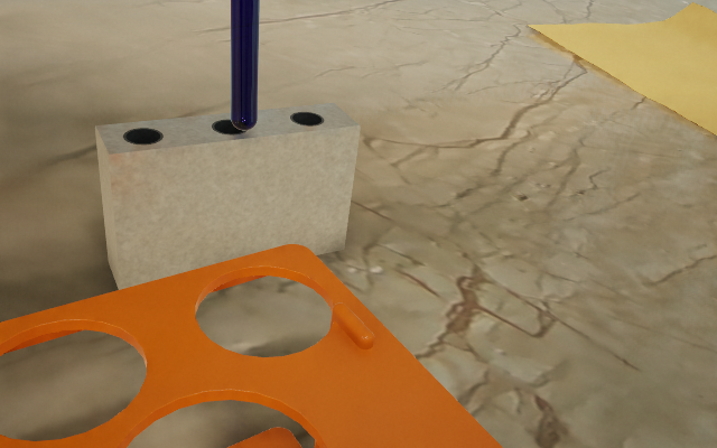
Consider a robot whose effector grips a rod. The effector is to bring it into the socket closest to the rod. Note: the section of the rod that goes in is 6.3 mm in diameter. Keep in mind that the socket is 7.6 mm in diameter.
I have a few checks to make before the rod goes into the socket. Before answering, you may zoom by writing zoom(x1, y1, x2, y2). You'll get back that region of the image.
zoom(170, 10, 320, 160)
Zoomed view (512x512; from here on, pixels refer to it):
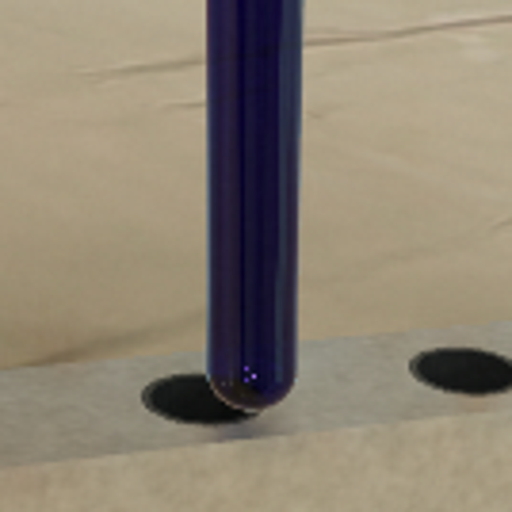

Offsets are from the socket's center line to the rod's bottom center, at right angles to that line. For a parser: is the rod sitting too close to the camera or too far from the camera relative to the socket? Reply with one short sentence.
It is too close to the camera.

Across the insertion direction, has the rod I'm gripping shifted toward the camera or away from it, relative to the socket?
It has shifted toward the camera.
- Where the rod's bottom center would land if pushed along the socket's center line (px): x=251, y=418
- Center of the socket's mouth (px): x=203, y=399

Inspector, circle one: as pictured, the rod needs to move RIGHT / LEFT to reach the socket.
Left

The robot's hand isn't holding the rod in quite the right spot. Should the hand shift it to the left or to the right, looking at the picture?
It should shift it to the left.
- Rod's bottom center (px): x=251, y=406
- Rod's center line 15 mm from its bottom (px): x=253, y=203

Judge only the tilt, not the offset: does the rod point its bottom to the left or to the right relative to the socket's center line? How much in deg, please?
1 deg right
